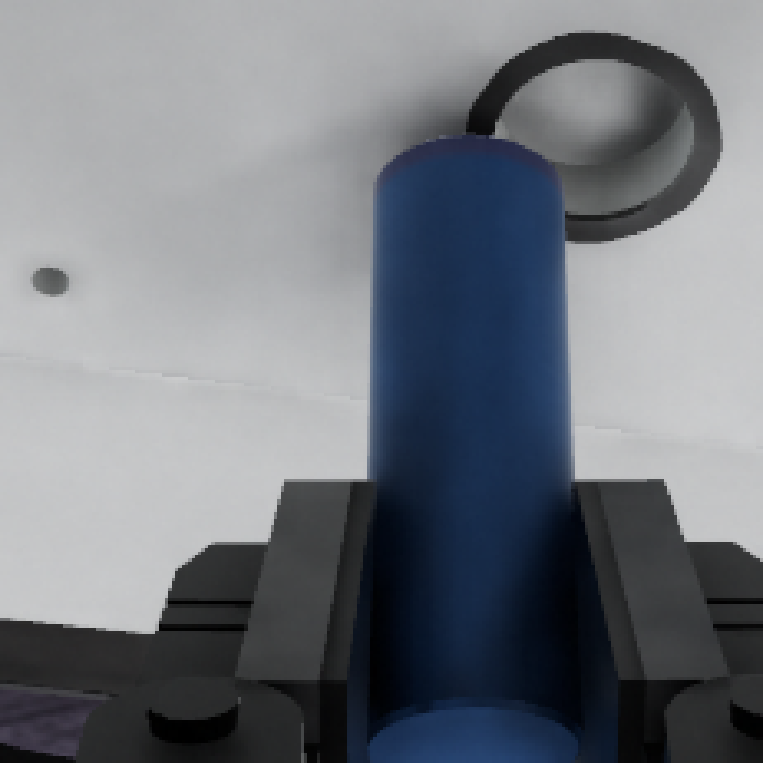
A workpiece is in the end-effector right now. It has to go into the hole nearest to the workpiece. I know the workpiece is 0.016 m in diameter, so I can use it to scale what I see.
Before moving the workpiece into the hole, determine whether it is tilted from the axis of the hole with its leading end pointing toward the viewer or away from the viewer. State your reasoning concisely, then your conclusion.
If it were straight, the workpiece would be seen about 38° from end-on
It's seen about 53° from end-on
Its back end leans 53 - 38 = 15° away from the viewer, so its leading end points toward the viewer
Final answer: toward
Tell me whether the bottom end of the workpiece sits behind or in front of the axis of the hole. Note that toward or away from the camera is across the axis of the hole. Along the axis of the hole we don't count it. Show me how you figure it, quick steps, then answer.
Leading end at [468, 190], hole at [594, 143]
Gap along the axis ≈ 4.0 mm
Pushed straight in, it lands at [468, 161]
Its miss has a component of 12.9 px away from the viewer
Scale that way ≈ 9.39 px/mm
Offset = 12.9 / 9.39 = 1.4 mm
Final answer: behind
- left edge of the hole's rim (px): [493, 147]
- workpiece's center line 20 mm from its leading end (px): [470, 392]
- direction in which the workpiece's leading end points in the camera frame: [-0.02, -0.83, 0.56]
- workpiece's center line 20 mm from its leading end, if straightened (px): [468, 349]
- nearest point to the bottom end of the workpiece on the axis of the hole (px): [596, 172]
